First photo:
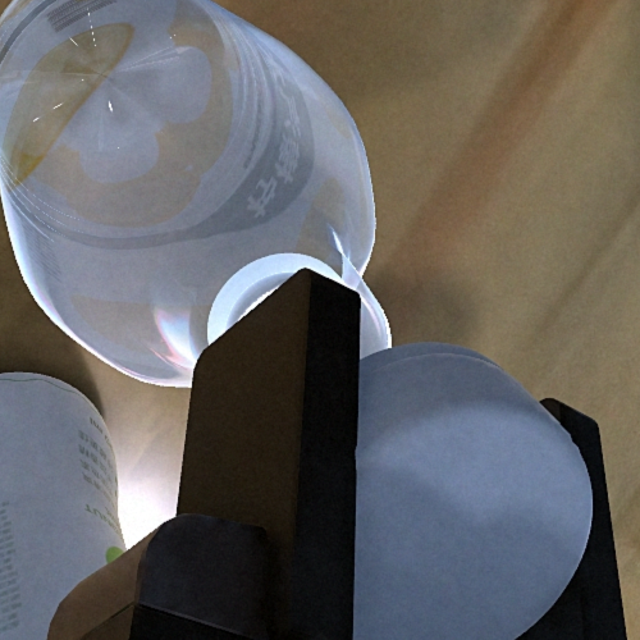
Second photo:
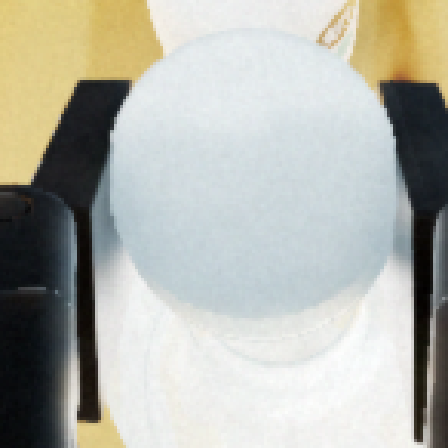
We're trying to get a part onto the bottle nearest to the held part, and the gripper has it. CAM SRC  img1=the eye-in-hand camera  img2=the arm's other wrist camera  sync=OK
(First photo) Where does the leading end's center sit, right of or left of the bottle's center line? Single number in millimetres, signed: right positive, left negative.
0.4
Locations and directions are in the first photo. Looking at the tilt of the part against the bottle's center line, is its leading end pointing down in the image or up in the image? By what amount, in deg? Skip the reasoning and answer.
1° down
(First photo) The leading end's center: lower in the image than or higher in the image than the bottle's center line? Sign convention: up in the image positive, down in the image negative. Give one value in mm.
2.4
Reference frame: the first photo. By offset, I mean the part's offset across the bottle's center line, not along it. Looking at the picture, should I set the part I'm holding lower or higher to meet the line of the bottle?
lower
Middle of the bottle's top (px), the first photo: [306, 358]
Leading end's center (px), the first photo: [406, 470]
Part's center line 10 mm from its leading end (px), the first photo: [443, 518]
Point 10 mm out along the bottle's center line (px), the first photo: [329, 390]
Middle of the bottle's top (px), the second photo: [274, 275]
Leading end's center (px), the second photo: [256, 198]
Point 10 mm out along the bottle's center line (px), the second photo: [272, 262]
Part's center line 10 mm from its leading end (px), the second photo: [252, 175]
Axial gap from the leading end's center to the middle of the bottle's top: 35.2 mm
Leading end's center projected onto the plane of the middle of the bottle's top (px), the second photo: [267, 258]
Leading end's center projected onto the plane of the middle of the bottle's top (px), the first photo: [308, 341]
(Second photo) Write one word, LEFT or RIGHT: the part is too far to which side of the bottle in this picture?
LEFT
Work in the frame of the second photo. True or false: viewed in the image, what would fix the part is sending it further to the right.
True
